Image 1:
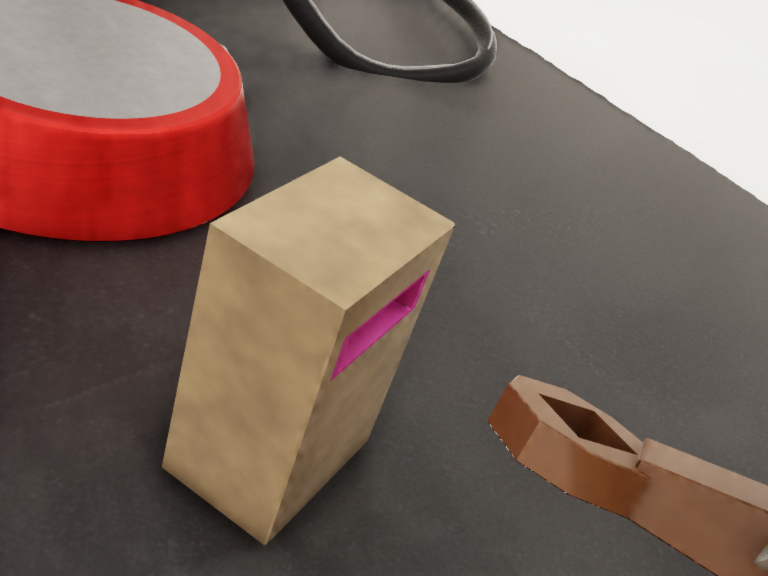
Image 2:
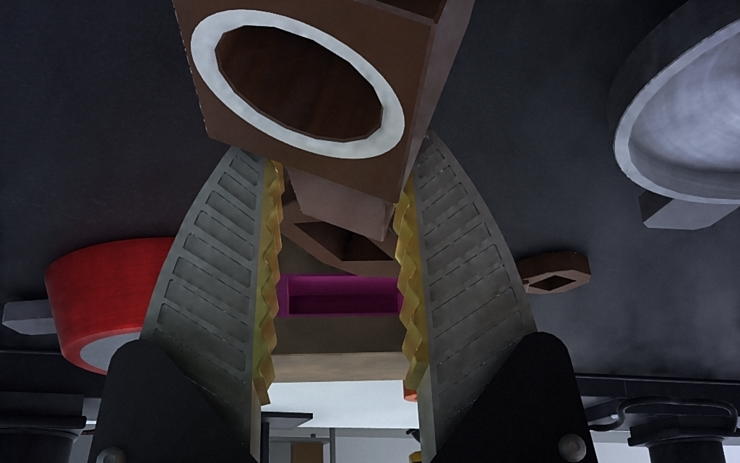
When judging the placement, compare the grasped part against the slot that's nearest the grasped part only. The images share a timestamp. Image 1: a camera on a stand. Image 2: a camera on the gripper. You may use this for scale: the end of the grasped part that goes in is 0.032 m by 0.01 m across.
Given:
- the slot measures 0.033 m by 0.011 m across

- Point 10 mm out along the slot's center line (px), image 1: (419, 344)

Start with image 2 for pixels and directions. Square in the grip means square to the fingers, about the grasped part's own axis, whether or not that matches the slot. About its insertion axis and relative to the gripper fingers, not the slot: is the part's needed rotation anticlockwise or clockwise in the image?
anticlockwise

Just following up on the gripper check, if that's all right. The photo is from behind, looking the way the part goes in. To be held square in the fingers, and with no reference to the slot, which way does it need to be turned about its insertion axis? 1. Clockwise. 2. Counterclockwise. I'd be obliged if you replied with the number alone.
2
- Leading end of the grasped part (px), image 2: (348, 252)
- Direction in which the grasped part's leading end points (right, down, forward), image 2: [-0.06, 0.39, 0.92]
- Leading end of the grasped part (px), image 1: (502, 397)
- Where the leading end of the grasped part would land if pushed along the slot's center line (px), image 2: (344, 293)

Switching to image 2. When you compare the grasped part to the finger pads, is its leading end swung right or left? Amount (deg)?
0.1° right
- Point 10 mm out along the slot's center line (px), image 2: (347, 282)
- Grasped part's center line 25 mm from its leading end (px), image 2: (352, 209)
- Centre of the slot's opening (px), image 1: (383, 321)
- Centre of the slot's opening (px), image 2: (345, 294)
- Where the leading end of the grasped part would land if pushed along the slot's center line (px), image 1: (384, 321)
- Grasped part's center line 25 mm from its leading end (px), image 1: (604, 461)

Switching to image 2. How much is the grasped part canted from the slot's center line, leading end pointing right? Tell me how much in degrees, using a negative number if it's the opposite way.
0.4

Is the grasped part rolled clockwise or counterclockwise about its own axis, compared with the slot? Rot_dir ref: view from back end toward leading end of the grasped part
Clockwise

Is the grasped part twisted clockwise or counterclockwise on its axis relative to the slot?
Clockwise
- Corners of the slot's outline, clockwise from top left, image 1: (350, 336), (424, 275), (410, 309), (337, 373)
